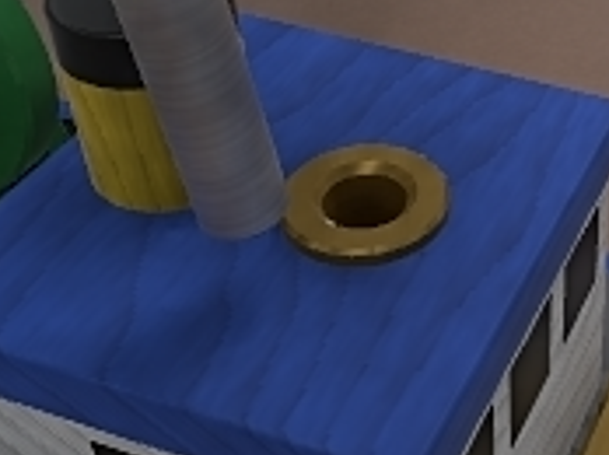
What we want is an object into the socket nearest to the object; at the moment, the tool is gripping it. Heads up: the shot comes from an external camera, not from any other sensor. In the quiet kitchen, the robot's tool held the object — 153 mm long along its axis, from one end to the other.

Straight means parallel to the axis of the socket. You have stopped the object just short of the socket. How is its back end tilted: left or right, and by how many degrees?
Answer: Left, 7°
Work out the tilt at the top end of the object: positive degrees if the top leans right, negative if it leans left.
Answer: -7°
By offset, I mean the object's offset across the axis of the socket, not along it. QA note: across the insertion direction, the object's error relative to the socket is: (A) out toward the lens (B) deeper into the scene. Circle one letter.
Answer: A
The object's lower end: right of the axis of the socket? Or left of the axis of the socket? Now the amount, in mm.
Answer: left, 10.7 mm
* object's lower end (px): [249, 223]
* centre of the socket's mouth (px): [364, 193]
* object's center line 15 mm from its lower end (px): [202, 88]
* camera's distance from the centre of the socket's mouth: 12.4 cm
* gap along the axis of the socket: 5.9 mm
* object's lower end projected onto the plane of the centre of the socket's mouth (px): [258, 270]
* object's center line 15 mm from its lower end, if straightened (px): [224, 87]
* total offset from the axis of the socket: 13.8 mm
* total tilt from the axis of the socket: 7°
